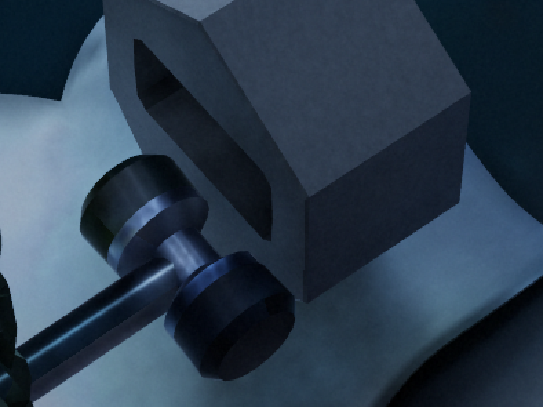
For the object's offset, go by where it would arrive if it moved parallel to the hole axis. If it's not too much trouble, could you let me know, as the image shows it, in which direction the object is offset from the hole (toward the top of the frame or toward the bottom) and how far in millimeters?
Toward the bottom of the frame, 24.3 mm
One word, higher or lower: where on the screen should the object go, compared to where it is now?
higher
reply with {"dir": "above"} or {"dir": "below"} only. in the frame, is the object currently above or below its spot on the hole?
{"dir": "below"}
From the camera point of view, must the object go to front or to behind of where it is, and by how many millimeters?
To behind, 2.3 mm
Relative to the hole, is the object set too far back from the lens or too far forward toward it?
Too far forward toward the lens, 2.3 mm.
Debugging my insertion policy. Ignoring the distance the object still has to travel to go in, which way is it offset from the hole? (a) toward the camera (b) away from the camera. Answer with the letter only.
a
